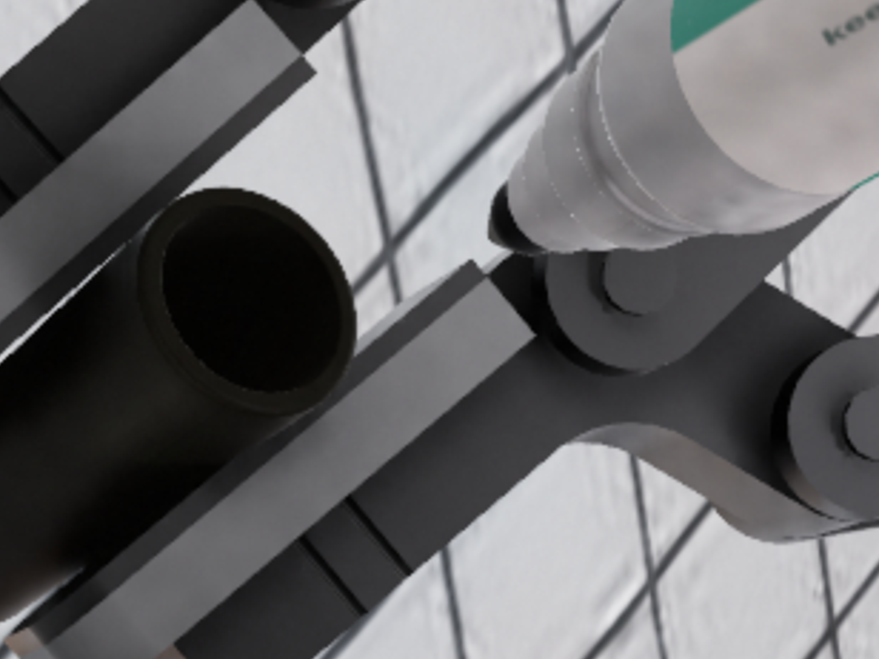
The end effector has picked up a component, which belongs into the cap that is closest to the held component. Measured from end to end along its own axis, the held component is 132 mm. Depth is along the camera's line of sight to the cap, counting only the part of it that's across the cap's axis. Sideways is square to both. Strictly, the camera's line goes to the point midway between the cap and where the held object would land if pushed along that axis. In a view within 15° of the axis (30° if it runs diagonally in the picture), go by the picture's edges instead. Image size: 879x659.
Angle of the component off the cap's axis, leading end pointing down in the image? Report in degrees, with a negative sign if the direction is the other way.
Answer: -3

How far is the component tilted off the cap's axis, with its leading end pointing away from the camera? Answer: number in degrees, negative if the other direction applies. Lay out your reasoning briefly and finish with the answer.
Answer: If it were straight, the component would be seen about 40° from end-on
It's seen about 31° from end-on
Its back end leans 40 - 31 = 9° toward the camera, so its leading end points away from the camera
Final answer: 9

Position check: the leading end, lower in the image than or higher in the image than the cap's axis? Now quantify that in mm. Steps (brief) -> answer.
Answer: Leading end at (496, 234), cap at (252, 297)
Gap along the axis ≈ 27.1 mm
Pushed straight in, it lands at (278, 404)
Its miss has a component of 99.3 px down in the image
Scale that way ≈ 15.68 px/mm
Offset = 99.3 / 15.68 = 6.3 mm
Final answer: lower, 6.3 mm

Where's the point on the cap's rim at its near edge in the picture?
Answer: (188, 348)

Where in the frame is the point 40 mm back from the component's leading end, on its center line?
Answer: (827, 36)

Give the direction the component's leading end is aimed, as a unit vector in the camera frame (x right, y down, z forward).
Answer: [-0.45, 0.23, 0.86]
